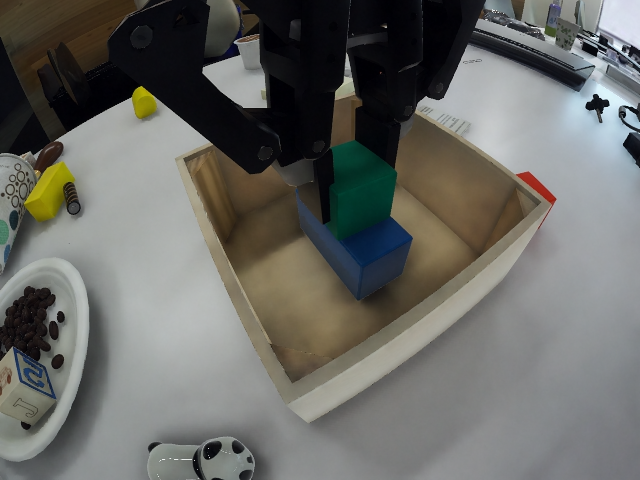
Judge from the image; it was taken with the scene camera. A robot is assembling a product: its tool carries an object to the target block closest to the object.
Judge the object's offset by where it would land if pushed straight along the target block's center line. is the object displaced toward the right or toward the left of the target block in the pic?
toward the left
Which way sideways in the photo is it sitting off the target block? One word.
left
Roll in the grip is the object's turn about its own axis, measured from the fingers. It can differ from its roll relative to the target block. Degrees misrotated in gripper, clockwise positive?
+5°
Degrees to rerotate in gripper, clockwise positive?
-5°
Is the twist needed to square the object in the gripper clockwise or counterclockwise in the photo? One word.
counterclockwise
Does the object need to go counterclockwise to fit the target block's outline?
Yes
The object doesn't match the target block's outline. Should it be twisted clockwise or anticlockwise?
anticlockwise
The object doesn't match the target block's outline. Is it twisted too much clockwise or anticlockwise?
clockwise
